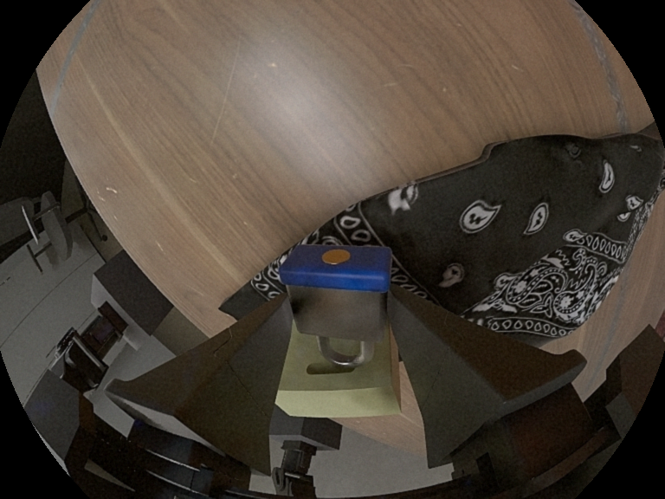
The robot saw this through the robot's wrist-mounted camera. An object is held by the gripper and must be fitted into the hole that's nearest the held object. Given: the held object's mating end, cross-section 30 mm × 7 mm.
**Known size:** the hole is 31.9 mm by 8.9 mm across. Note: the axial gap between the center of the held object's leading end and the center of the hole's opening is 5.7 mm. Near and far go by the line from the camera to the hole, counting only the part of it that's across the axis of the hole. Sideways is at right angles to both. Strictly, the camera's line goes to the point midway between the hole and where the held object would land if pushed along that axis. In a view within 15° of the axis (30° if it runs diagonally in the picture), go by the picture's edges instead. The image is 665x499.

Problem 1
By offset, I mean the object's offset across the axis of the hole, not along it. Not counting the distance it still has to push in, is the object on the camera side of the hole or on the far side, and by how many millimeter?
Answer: On the camera side, 9 mm.
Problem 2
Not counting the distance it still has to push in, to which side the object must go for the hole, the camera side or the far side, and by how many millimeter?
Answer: To the far side, 9 mm.
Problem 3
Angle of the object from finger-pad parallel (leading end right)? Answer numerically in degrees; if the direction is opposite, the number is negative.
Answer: 0
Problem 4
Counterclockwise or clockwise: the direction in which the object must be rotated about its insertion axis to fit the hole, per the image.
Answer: counterclockwise
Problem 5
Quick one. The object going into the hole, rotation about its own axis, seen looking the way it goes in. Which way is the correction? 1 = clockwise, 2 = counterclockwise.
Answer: 2
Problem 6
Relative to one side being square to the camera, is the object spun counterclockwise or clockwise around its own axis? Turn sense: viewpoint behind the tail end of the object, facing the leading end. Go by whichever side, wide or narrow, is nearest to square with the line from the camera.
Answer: clockwise
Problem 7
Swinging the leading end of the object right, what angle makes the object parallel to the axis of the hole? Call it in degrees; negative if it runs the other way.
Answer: 12
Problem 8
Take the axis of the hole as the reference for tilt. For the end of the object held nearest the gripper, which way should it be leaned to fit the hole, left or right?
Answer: left
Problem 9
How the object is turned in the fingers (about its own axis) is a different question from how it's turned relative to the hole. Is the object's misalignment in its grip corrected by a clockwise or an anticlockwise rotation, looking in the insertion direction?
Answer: Anticlockwise
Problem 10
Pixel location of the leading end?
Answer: x=347, y=365
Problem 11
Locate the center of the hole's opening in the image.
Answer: x=330, y=367
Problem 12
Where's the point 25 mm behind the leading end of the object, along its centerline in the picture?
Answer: x=344, y=336
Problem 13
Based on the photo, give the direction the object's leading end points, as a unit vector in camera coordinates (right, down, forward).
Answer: [0.10, 0.88, 0.46]
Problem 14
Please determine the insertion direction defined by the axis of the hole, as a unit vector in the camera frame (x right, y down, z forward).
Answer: [0.32, 0.84, 0.44]
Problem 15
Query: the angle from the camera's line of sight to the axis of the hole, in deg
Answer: 39
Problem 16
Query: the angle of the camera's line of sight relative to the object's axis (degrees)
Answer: 35
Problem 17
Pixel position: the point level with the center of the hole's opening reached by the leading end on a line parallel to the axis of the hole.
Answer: x=349, y=370
